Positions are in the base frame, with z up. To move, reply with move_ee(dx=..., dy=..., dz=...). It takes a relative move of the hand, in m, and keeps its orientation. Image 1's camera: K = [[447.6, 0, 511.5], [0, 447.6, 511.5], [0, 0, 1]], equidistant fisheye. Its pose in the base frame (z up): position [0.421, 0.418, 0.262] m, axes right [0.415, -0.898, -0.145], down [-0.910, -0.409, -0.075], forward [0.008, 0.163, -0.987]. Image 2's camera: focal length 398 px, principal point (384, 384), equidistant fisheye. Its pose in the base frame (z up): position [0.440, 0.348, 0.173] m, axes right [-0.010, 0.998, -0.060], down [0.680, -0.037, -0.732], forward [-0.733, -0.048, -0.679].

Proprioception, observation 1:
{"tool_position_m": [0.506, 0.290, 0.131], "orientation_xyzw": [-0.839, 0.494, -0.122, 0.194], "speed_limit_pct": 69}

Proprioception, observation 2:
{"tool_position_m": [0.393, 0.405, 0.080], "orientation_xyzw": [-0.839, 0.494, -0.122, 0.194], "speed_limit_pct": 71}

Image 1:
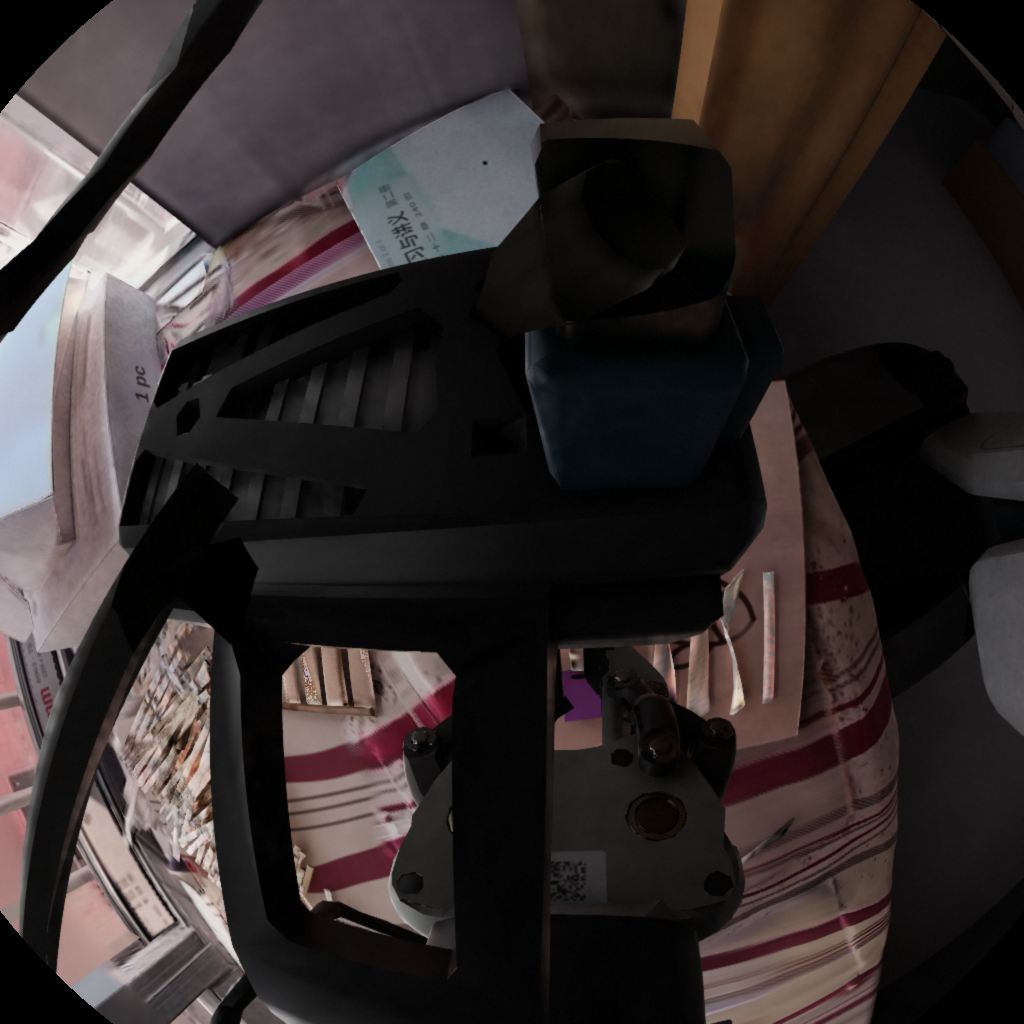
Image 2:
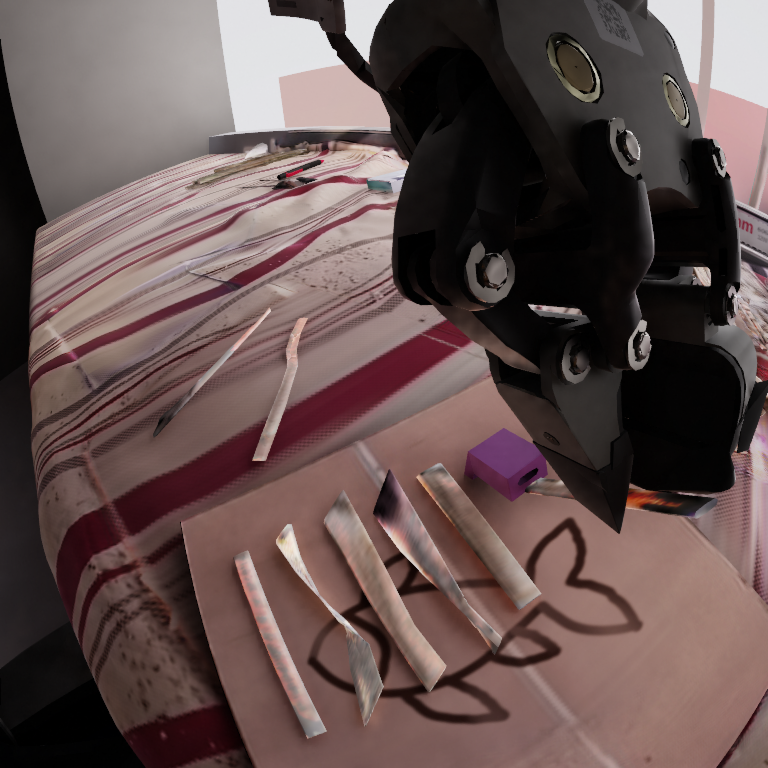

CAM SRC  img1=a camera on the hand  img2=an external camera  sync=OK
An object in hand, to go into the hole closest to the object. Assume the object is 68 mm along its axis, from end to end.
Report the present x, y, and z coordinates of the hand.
[0.393, 0.405, 0.080]
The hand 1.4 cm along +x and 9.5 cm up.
move_ee(dx=0.014, dy=0.000, dz=0.095)
